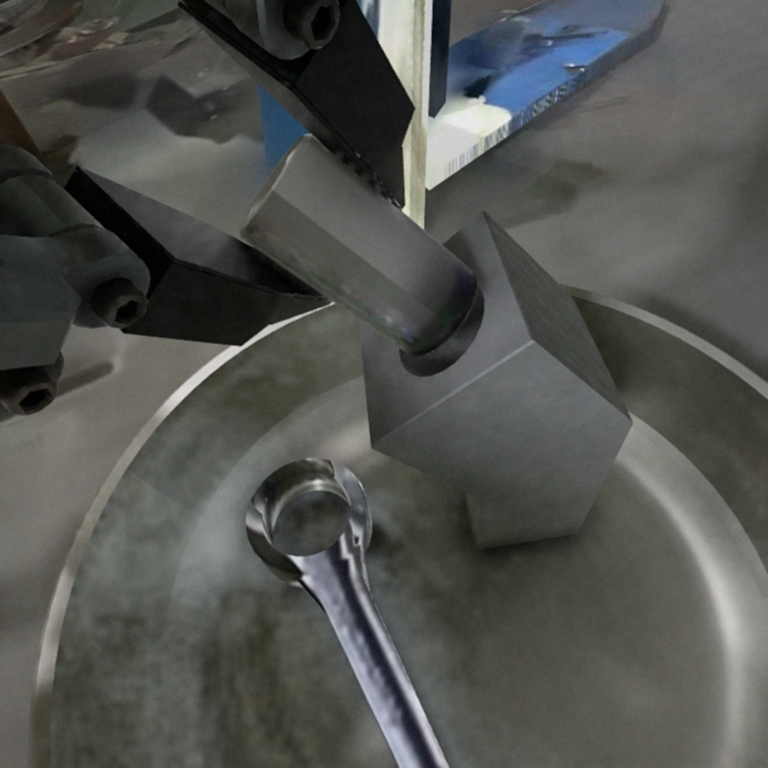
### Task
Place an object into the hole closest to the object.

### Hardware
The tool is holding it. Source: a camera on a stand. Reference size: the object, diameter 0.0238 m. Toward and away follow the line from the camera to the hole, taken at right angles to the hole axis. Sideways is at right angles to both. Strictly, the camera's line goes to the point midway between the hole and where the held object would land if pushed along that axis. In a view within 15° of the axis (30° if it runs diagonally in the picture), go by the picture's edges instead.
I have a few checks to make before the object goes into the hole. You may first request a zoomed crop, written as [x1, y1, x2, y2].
[220, 100, 590, 470]
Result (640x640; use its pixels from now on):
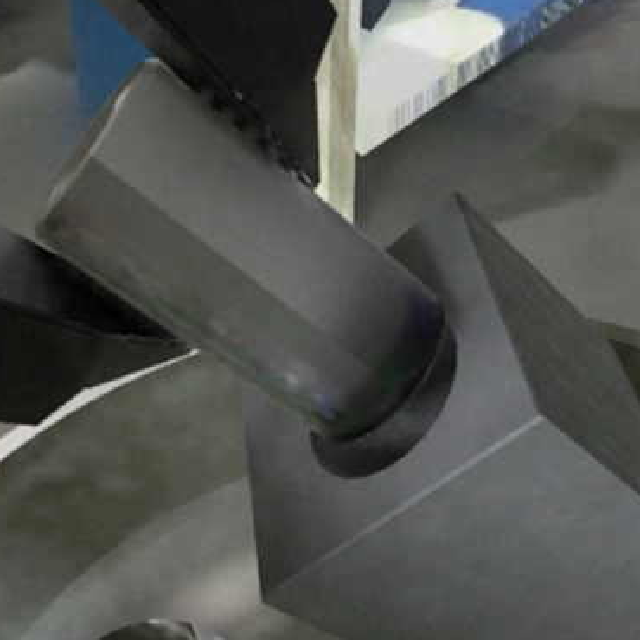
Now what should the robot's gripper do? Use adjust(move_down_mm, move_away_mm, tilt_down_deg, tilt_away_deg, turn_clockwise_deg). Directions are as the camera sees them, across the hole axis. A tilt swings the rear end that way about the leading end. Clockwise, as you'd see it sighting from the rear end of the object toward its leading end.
adjust(2.6, 1.2, 1, -10, 0)
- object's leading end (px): [382, 370]
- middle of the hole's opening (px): [379, 391]
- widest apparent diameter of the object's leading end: 181 px
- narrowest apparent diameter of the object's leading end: 81 px
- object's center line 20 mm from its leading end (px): [269, 283]
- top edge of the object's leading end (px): [438, 297]
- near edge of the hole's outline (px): [430, 430]
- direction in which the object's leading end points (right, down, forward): [0.75, 0.49, 0.44]
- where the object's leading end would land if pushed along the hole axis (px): [394, 379]
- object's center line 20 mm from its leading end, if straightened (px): [277, 292]
